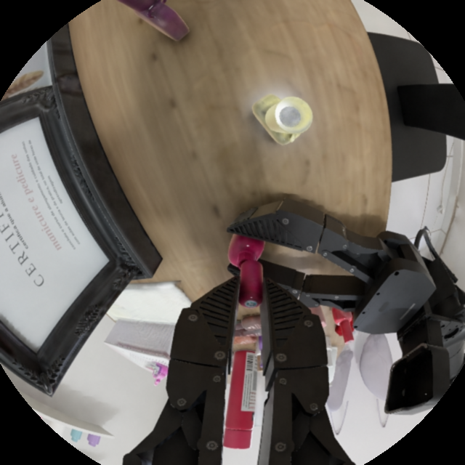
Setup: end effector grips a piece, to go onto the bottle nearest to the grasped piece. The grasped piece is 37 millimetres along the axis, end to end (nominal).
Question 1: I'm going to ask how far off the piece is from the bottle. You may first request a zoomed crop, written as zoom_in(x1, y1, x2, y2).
zoom_in(190, 240, 290, 340)
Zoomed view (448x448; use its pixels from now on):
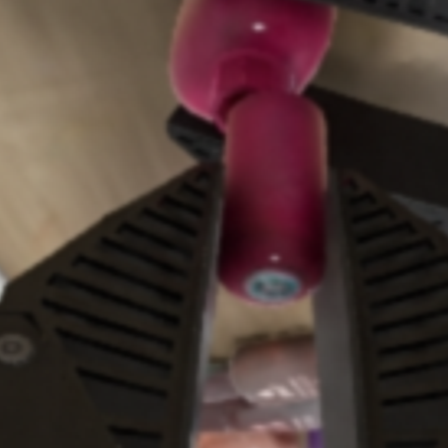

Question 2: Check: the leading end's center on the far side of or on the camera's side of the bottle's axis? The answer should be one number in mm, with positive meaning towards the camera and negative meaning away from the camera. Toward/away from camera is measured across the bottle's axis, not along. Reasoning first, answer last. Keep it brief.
Leading end at [275, 123], bottle at [245, 112]
Gap along the axis ≈ 1.6 mm
Pushed straight on, it lands at [276, 117]
Its miss has a component of 2.8 px away from the camera
Scale that way ≈ 3.88 px/mm
Offset = 2.8 / 3.88 = 0.7 mm
Answer: -0.7

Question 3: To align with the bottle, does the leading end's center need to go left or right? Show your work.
Leading end at [275, 123], bottle at [245, 112]
Gap along the axis ≈ 1.6 mm
Pushed straight on, it lands at [276, 117]
Its miss has a component of 31.2 px right
Scale that way ≈ 5.39 px/mm
Offset = 31.2 / 5.39 = 5.8 mm
Answer: Left

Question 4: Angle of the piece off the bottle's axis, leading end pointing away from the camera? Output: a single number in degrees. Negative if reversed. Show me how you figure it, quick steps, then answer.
Leading end at [275, 123]
30 mm back along its center line: [271, 254]
If it were straight, that would be at [269, 252]
The difference has a component of 1.9 px away from the camera
At about 3.72 px/mm, that's 1.9 / 3.72 = 0.5 mm
Its back end leans asin(0.5 / 30) = 1° that way, so its leading end points towards the camera
Answer: -1

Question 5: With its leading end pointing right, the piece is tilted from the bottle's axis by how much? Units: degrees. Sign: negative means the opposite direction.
-1

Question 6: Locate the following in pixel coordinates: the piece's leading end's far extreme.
[273, 155]

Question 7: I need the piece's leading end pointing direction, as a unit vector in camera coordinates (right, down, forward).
[0.10, -0.56, 0.82]

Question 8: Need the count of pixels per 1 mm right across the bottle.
5.4
